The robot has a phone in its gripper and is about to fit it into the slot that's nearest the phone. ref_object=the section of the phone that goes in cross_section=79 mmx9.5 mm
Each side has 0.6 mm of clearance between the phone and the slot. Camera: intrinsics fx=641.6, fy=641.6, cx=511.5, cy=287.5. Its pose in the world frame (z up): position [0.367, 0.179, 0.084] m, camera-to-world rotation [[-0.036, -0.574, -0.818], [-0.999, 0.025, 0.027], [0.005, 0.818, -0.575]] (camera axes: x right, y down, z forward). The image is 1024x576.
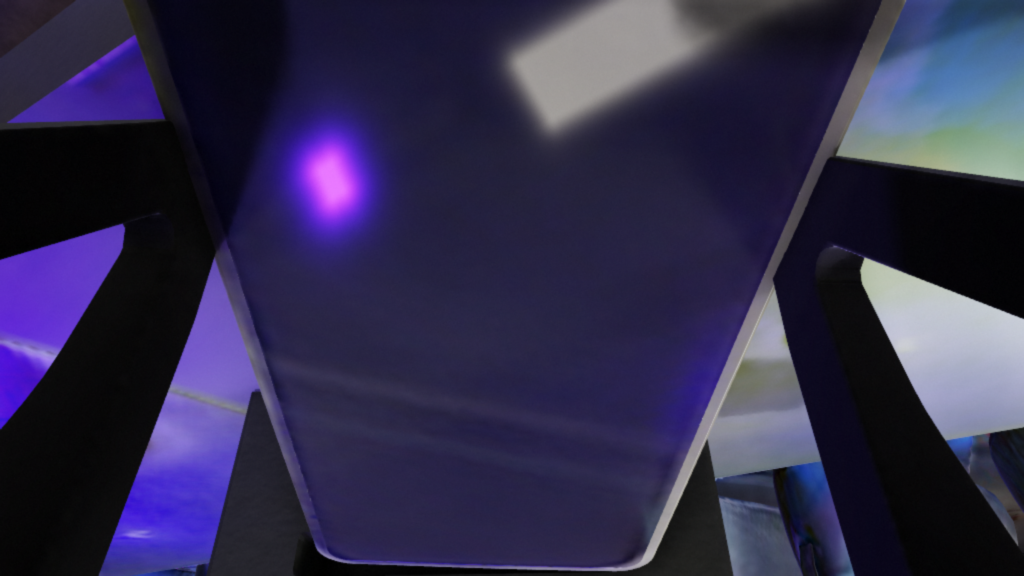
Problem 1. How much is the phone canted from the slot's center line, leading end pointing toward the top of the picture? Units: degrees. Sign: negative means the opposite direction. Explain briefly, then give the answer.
Leading end at (485, 551)
50 mm back along its center line: (491, 433)
If it were straight, that would be at (466, 485)
The difference has a component of 54.1 px toward the top of the picture
At about 5.2 px/mm, that's 54.1 / 5.2 = 10.4 mm
Its back end leans asin(10.4 / 50) = 12° that way, so its leading end points toward the bottom of the picture
Answer: -12
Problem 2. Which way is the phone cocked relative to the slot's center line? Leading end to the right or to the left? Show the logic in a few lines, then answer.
Leading end at (485, 551)
50 mm back along its center line: (491, 433)
If it were straight, that would be at (466, 485)
The difference has a component of 23.4 px to the right
At about 5.33 px/mm, that's 23.4 / 5.33 = 4.4 mm
Its back end leans asin(4.4 / 50) = 5° that way, so its leading end points to the left
Answer: Left
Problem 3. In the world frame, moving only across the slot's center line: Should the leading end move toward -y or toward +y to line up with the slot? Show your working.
Move to the right ≈ -8.3 mm, along [0.00, -1.00, 0.01]
Move toward the bottom of the picture ≈ -0.8 mm, along [0.00, 0.01, 1.00]
y: -8.3 × -1.0 + -0.8 × 0.01 = 8.3 mm
Answer: +y
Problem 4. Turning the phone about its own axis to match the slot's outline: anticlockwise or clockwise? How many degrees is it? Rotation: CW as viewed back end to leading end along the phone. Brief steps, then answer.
Across its leading end, its midline runs from (341, 547) to (627, 555)
Matched to the slot, that would run from (341, 549) to (626, 553)
So it's rolled about 1° clockwise
Answer: Anticlockwise, 1°
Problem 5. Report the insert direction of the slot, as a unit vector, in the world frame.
[-1.00, 0.00, 0.00]
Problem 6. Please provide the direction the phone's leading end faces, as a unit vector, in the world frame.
[-0.97, 0.09, 0.21]
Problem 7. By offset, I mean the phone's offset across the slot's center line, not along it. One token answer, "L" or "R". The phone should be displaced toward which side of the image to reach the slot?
L
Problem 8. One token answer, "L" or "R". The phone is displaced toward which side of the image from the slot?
R
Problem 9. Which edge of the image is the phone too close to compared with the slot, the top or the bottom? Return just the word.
bottom
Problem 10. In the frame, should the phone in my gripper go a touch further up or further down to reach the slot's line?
up
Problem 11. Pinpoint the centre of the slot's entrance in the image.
(453, 551)
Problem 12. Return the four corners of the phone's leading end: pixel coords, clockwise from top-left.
(345, 528), (624, 537), (629, 574), (337, 566)
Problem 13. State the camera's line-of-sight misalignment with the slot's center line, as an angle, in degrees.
14°
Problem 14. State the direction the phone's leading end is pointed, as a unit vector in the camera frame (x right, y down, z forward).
[-0.05, 0.73, 0.68]
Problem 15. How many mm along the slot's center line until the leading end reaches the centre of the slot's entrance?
Hard to tell when looking along the axis: probably 0 to 17 mm. A side view would settle it.
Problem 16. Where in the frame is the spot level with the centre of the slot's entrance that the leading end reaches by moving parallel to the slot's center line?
(486, 554)
